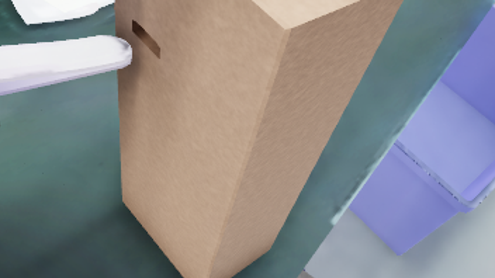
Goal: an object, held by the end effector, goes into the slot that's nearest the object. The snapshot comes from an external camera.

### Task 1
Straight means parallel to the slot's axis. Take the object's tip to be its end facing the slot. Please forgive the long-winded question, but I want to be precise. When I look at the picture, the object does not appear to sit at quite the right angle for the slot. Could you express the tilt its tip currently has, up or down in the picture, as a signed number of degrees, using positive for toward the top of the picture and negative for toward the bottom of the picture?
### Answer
-8°
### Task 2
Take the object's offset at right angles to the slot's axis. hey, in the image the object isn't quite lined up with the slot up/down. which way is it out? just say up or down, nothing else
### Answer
down
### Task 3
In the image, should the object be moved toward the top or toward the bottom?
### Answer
Top
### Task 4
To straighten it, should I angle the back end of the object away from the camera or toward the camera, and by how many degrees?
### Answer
Away from the camera, 8 degrees
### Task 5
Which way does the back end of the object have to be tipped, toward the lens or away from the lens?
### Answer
Away from the lens
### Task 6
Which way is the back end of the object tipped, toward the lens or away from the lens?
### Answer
Toward the lens
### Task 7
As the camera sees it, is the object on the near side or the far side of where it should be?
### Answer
the far side
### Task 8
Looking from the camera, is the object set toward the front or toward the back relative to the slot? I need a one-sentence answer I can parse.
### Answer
It is set toward the back.
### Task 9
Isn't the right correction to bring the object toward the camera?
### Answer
Yes
